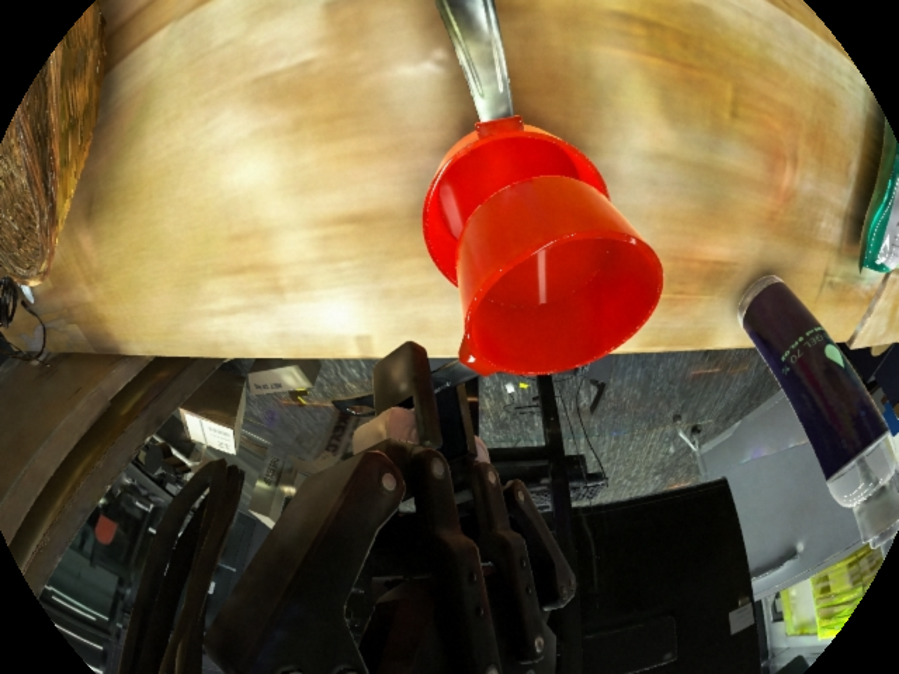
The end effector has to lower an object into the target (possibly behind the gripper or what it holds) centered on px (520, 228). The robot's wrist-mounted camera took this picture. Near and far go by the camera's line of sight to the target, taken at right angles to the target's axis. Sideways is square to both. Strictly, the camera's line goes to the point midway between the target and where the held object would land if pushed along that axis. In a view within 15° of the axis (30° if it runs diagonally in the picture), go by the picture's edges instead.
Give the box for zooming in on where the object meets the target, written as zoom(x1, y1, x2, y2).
zoom(320, 70, 690, 440)
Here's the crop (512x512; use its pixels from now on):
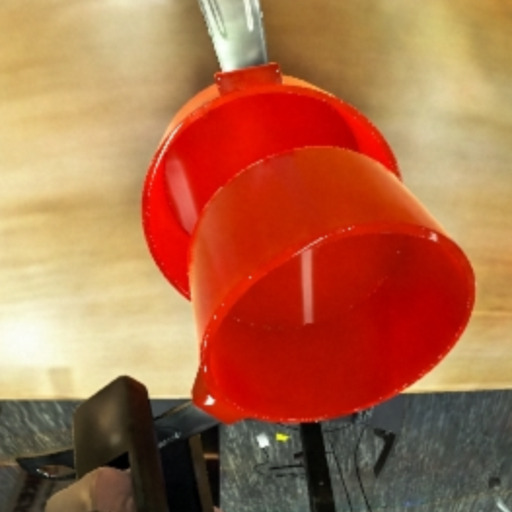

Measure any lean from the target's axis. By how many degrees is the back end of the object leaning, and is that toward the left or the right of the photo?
4.4°, toward the right.

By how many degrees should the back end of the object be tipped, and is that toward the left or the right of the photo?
4.4°, toward the left.
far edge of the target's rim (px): (309, 315)

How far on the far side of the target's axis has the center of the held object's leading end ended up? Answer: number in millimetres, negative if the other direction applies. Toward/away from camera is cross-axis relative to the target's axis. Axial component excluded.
5.0

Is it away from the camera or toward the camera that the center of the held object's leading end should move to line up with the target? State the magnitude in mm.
5.0 mm toward

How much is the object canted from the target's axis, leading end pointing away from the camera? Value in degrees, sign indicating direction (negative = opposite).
-12.9

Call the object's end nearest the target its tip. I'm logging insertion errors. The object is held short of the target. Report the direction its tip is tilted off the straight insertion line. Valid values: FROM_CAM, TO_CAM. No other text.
TO_CAM
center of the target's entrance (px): (277, 218)

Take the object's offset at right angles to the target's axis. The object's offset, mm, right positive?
4.0 mm
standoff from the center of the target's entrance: 11.0 mm
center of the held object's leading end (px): (303, 248)
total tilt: 13.6 degrees
